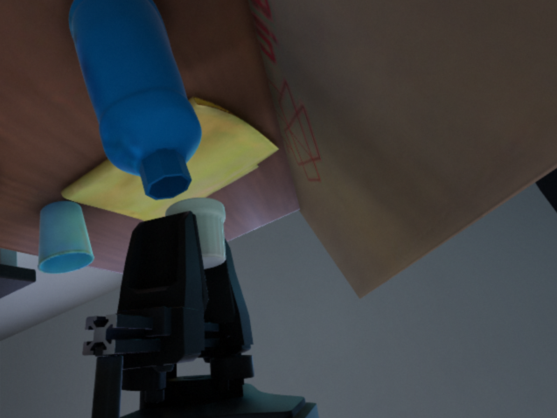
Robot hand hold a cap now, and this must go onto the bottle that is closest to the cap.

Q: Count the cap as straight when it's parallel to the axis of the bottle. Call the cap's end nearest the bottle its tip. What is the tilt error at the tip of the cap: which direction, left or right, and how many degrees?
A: Right, 11°

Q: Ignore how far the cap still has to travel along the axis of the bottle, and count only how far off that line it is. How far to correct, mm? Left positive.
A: 8 mm

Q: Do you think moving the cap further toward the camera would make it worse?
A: No

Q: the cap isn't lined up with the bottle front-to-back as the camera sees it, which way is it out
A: back, away from the camera

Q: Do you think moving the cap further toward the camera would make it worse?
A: No
